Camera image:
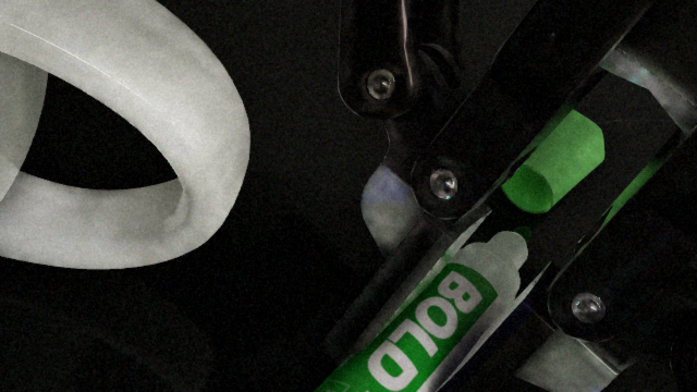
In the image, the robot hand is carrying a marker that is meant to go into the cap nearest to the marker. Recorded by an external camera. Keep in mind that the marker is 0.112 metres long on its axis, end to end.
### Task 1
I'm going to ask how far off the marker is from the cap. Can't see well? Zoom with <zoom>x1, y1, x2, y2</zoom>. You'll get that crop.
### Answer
<zoom>400, 130, 610, 340</zoom>
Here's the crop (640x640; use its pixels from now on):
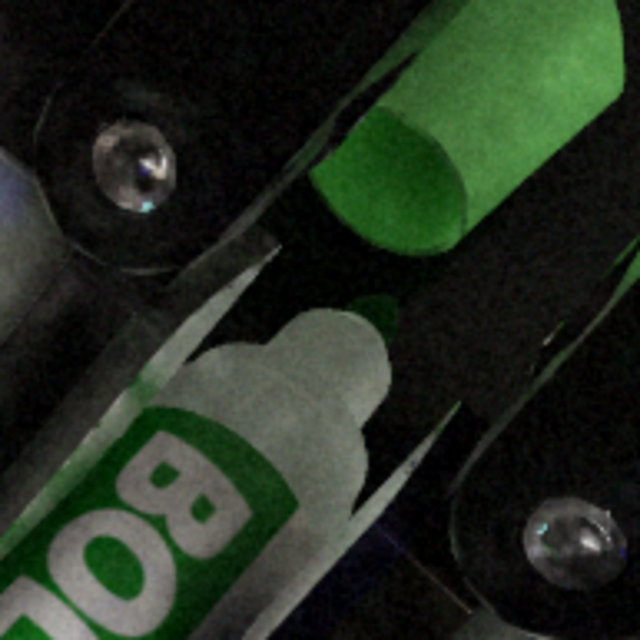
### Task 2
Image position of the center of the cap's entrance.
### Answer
(383, 179)
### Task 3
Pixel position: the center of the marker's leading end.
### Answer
(388, 302)
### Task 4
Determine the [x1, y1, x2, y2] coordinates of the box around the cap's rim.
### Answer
[309, 107, 459, 249]
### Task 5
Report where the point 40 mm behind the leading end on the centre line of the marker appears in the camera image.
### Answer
(126, 594)
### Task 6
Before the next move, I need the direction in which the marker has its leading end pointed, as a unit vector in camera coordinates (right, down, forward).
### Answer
[0.61, -0.47, 0.64]
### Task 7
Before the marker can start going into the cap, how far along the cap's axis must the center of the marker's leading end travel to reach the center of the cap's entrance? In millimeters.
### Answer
5.5 mm
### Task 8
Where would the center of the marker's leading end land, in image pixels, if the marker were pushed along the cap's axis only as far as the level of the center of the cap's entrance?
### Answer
(424, 262)
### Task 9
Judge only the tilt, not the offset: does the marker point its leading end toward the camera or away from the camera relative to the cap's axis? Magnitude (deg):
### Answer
away, 10 degrees
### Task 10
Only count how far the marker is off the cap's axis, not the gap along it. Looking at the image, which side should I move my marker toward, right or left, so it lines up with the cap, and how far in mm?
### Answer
Left, 6.8 mm
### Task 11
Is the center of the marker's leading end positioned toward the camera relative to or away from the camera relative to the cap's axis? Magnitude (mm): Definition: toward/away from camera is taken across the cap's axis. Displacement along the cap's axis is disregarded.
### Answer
away, 4.4 mm
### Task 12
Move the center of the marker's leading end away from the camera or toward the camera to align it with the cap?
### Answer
toward
